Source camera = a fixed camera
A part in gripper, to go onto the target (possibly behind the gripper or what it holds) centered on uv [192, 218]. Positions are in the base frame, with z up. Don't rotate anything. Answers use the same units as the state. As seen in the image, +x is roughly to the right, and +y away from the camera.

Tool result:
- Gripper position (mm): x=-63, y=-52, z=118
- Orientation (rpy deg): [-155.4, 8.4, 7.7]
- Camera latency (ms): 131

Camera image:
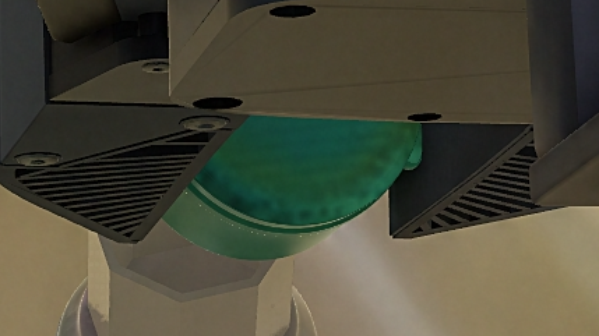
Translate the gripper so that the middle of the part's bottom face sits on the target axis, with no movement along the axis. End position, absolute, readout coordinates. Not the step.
x=-70, y=-54, z=118
